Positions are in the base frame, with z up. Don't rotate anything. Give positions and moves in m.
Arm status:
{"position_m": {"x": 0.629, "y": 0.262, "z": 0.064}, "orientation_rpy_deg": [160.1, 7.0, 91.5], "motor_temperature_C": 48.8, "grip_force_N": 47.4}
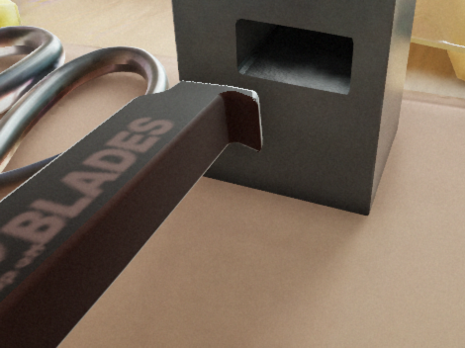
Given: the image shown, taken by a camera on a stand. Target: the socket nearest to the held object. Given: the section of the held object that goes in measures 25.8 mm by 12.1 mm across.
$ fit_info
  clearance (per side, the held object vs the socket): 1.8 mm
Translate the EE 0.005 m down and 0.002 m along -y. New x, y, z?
{"x": 0.629, "y": 0.260, "z": 0.059}
